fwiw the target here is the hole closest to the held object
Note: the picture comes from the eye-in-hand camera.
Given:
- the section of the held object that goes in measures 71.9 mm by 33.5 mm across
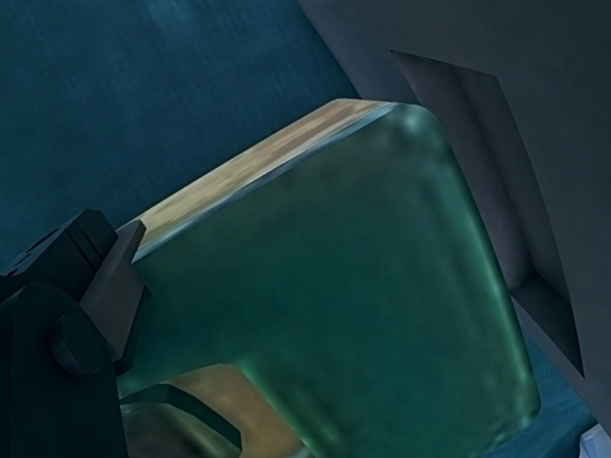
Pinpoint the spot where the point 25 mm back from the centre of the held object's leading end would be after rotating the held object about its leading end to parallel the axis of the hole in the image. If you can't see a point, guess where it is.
[355, 329]

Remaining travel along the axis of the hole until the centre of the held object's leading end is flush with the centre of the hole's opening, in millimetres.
11.5 mm

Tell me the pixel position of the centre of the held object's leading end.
[461, 257]

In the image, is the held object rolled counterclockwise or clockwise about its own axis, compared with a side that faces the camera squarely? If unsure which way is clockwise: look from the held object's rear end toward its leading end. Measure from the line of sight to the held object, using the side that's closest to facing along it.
Clockwise

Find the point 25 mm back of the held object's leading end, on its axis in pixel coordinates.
[353, 328]

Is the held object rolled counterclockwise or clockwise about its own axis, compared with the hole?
Counterclockwise

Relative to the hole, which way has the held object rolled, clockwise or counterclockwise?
Counterclockwise

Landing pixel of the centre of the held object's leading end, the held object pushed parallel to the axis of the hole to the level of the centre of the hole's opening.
[506, 223]

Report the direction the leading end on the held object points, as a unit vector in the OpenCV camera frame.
[0.84, -0.54, -0.09]

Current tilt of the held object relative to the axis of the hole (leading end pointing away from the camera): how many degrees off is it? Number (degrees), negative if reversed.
7

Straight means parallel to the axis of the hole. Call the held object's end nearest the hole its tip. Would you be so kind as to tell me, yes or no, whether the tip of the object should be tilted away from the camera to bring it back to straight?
No
